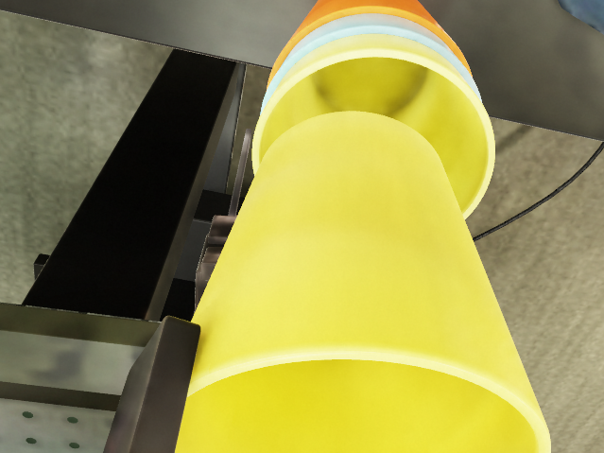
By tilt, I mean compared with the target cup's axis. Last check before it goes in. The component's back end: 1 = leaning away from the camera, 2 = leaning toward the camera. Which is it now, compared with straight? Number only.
1
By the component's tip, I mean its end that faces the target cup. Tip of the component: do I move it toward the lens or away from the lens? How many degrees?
Away from the lens, 7.0°
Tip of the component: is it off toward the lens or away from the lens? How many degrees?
Toward the lens, 7.0°
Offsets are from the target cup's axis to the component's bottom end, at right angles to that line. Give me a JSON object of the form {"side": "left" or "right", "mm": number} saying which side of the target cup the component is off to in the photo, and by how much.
{"side": "left", "mm": 7.0}
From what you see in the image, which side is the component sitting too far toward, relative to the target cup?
The left
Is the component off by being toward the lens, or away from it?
Toward the lens, 3.2 mm.
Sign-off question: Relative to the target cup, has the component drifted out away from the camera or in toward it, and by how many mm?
In toward the camera, 3.2 mm
